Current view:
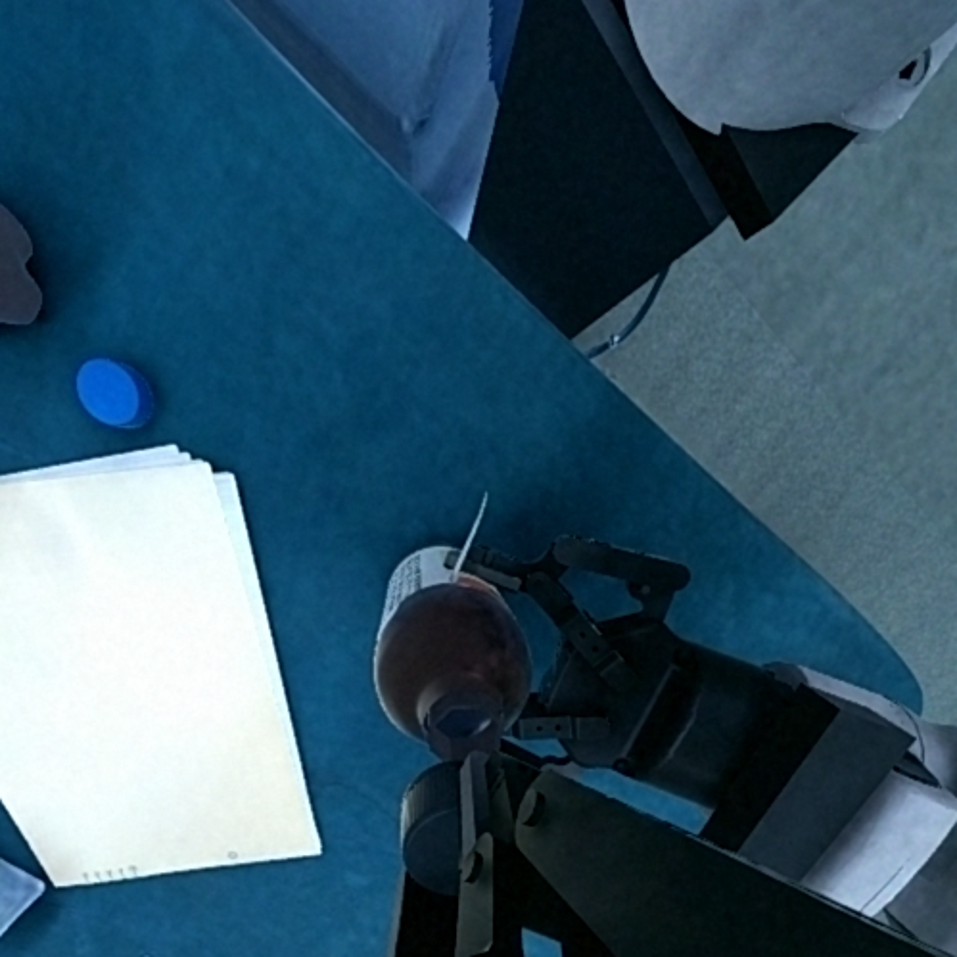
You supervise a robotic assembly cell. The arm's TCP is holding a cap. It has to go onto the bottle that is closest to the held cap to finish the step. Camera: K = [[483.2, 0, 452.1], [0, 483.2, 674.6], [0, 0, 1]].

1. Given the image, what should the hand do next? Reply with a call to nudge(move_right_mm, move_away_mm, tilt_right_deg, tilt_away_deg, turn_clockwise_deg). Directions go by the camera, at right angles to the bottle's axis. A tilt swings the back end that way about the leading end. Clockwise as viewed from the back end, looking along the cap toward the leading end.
nudge(5.8, -7.4, 1, 1, 0)
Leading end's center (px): (456, 804)
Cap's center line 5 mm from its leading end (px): (457, 816)
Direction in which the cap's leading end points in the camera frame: [-0.06, -0.39, 0.92]
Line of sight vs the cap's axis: 38°
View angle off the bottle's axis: 32°
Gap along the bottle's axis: 23 mm
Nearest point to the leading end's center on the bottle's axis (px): (473, 780)
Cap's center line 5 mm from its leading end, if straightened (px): (457, 817)
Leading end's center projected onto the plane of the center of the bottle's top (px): (450, 758)
